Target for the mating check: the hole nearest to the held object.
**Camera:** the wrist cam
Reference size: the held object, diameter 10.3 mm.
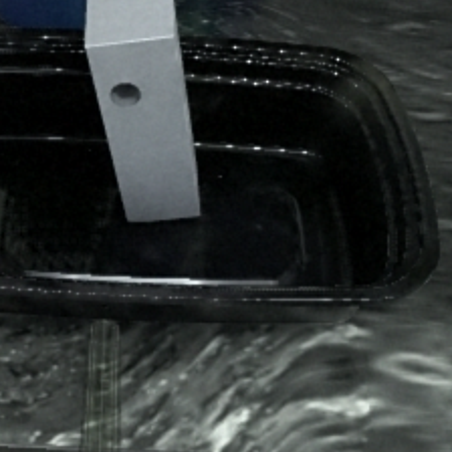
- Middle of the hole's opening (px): (125, 95)
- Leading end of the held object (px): (104, 332)
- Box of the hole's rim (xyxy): [109, 83, 140, 106]
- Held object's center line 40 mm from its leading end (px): (100, 424)
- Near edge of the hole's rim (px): (125, 82)
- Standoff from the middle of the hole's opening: 113.1 mm
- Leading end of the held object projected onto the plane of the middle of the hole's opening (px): (108, 90)
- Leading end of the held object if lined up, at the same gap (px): (125, 336)

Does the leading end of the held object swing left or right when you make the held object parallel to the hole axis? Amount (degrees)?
0°

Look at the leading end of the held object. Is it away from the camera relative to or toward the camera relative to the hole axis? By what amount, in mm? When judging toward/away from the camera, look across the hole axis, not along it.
Toward, 2.3 mm

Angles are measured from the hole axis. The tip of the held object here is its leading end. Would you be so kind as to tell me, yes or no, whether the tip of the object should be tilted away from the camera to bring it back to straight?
No

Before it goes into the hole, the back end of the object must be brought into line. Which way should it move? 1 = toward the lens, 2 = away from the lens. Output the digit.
2
